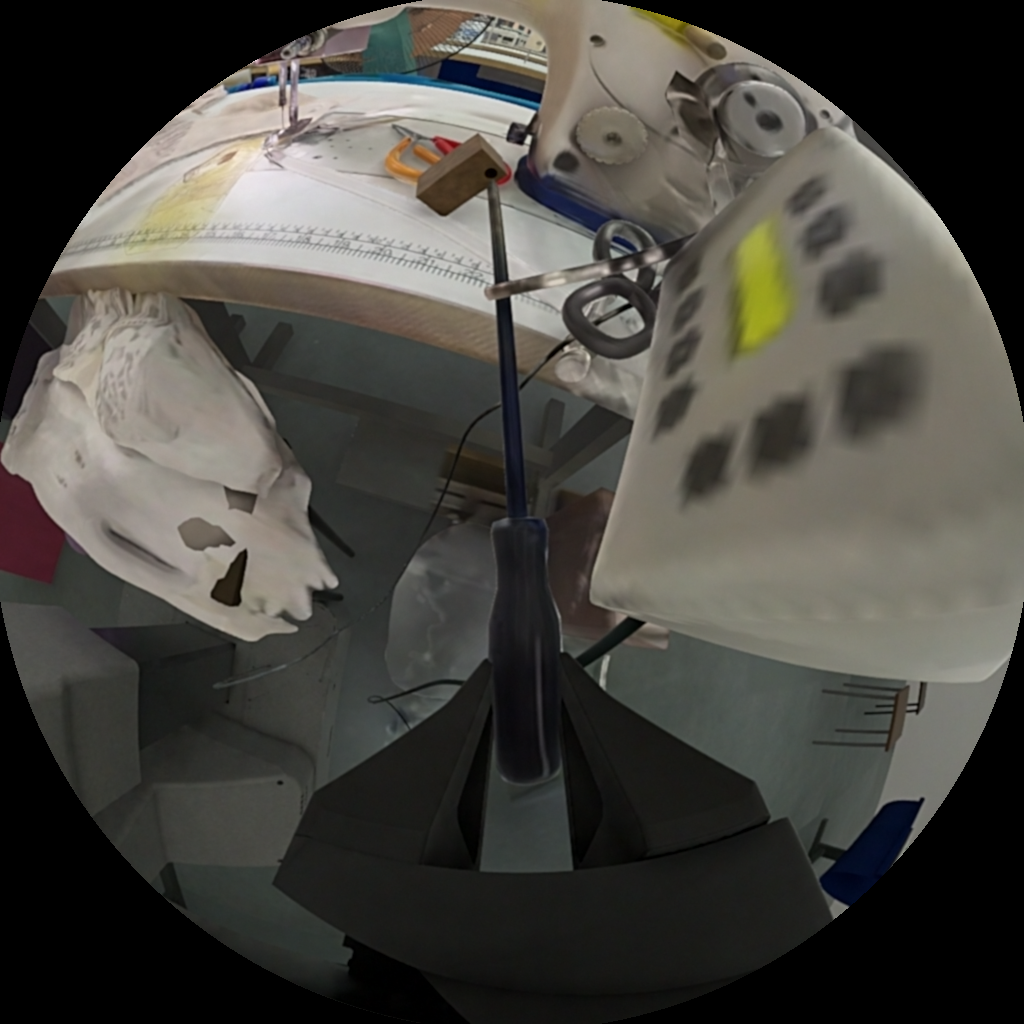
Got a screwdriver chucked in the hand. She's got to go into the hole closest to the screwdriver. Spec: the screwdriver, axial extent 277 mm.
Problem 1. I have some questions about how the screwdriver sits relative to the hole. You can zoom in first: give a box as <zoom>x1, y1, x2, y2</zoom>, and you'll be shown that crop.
<zoom>460, 130, 560, 230</zoom>
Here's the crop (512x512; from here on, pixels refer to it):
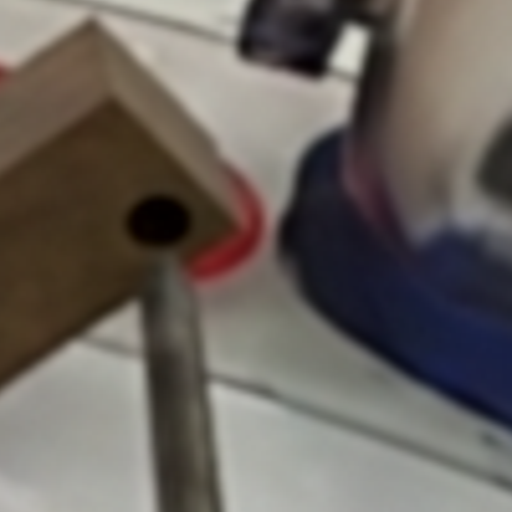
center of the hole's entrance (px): (158, 222)
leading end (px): (164, 256)
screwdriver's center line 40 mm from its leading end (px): (175, 434)
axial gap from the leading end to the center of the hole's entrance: 3 mm
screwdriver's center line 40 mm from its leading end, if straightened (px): (203, 413)
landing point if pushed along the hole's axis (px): (162, 247)
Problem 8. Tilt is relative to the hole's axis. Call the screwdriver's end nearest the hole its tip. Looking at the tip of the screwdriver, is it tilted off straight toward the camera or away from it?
Toward
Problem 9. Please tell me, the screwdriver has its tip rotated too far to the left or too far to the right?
Too far to the right.
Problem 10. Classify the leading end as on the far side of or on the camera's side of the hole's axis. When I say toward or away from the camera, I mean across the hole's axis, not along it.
far side
